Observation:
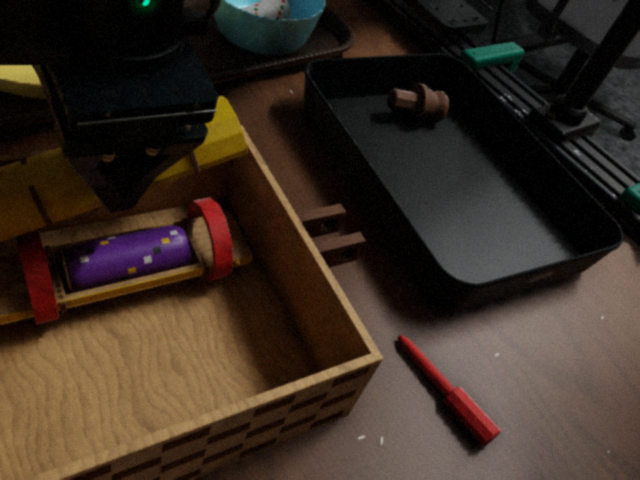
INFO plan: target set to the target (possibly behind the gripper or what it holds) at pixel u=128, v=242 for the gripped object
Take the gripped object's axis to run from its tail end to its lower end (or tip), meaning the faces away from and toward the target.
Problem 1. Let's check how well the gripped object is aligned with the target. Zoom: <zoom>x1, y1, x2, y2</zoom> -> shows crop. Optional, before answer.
<zoom>0, 0, 370, 370</zoom>
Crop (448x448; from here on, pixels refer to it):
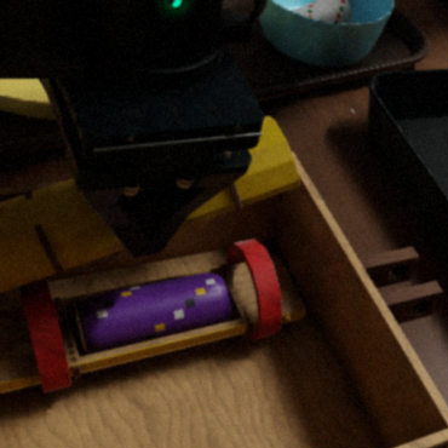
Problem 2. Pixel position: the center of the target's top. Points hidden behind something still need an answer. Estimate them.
(155, 293)
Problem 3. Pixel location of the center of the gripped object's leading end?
(139, 206)
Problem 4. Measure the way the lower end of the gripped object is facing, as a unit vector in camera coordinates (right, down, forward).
[-0.05, 0.51, 0.86]
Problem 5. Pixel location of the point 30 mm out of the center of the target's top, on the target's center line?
(154, 251)
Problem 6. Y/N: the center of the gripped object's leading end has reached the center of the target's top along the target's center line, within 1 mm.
No
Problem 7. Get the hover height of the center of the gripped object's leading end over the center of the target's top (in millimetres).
32 mm
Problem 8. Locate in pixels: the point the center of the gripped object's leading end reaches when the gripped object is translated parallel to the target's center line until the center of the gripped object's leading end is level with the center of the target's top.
(141, 252)
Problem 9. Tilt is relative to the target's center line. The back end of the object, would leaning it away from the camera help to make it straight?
Yes
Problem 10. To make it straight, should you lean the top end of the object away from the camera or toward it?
away
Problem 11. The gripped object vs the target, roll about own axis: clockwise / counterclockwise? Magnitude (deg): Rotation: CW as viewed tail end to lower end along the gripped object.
Counterclockwise, 1°
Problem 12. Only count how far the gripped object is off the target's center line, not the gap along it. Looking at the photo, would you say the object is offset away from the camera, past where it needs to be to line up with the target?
Yes
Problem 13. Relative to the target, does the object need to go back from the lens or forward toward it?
Forward toward the lens, 28 mm.
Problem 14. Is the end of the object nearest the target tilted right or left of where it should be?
right
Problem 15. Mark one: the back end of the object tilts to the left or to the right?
left
